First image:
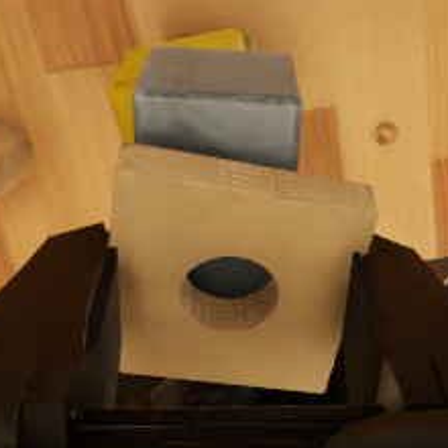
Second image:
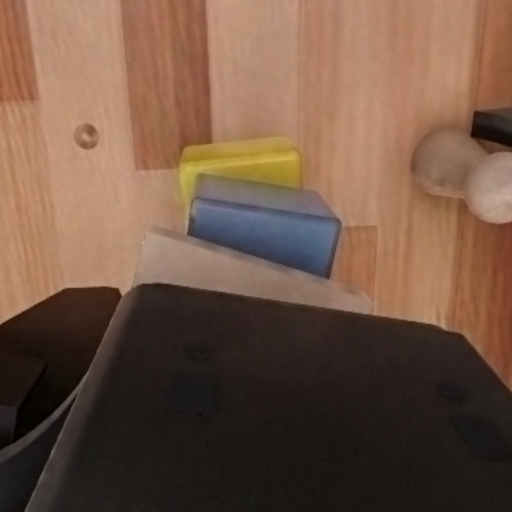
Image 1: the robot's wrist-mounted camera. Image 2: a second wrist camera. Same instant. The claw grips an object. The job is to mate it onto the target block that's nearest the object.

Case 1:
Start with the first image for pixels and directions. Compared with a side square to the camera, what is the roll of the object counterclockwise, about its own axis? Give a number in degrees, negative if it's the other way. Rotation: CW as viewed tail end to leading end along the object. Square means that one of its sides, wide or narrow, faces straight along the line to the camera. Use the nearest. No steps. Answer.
-8
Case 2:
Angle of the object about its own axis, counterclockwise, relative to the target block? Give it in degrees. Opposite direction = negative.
-7
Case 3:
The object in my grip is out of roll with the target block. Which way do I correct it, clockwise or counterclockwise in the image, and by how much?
Counterclockwise, by 7°.
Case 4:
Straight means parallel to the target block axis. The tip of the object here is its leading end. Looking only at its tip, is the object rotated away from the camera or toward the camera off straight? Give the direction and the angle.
Toward the camera, 7°
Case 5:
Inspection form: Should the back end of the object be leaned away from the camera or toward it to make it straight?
The back end should be leaned 7° toward the camera.
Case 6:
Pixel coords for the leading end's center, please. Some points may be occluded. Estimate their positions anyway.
[232, 262]
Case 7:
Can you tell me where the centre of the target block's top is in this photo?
[215, 247]
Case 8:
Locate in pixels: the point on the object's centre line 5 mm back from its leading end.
[231, 279]
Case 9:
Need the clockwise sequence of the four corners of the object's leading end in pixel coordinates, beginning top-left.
[121, 141], [374, 177], [320, 359], [103, 339]
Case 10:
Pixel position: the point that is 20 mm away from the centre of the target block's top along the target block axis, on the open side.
[212, 307]
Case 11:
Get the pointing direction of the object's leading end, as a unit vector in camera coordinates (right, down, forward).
[-0.10, -0.56, 0.82]
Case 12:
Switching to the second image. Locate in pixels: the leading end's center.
[227, 362]
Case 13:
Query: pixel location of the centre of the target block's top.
[241, 352]
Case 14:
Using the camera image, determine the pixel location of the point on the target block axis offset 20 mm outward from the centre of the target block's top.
[246, 400]
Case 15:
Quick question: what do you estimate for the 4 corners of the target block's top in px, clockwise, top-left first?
[191, 196], [345, 221], [284, 481], [152, 465]
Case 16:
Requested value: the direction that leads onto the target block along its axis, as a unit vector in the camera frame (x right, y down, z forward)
[-0.01, -0.38, 0.93]
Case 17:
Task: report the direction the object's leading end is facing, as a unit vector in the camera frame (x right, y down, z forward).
[-0.03, -0.26, 0.96]
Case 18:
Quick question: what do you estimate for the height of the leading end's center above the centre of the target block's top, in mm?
5.4 mm
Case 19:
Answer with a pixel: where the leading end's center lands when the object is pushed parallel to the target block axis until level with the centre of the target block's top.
[227, 350]
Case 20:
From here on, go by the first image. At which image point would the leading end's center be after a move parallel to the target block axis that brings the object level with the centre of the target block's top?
[232, 247]
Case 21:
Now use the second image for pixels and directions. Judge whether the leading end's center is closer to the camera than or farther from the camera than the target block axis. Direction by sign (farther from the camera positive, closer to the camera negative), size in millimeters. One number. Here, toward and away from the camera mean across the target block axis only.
-0.7
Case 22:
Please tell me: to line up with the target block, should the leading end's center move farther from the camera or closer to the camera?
Farther
